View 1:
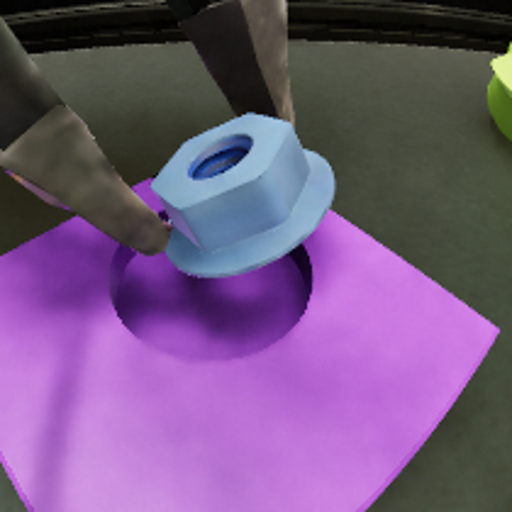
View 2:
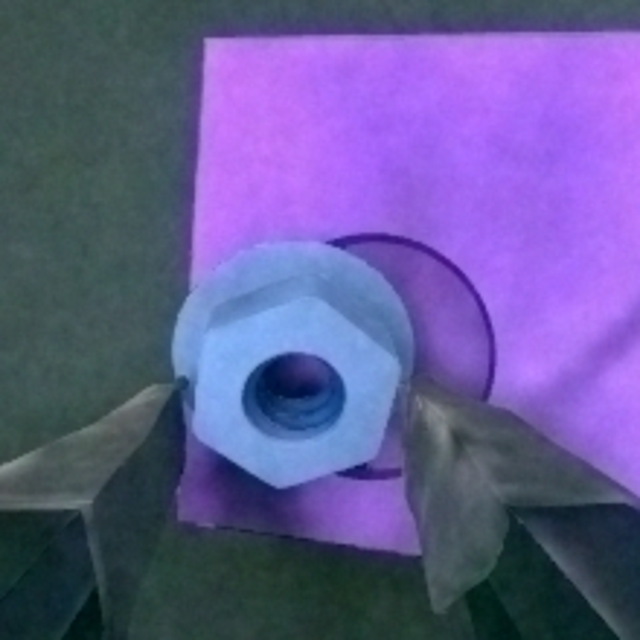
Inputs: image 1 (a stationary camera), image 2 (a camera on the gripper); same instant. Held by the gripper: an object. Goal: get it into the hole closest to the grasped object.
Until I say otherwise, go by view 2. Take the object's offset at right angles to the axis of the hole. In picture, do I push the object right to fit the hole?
Yes

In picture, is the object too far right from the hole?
No

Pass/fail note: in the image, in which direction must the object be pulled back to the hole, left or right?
Right

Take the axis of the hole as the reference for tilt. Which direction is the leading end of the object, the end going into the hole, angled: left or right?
left

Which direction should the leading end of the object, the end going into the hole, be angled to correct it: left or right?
right

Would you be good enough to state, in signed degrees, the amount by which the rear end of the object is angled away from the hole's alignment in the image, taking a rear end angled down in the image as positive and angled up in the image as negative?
+24°
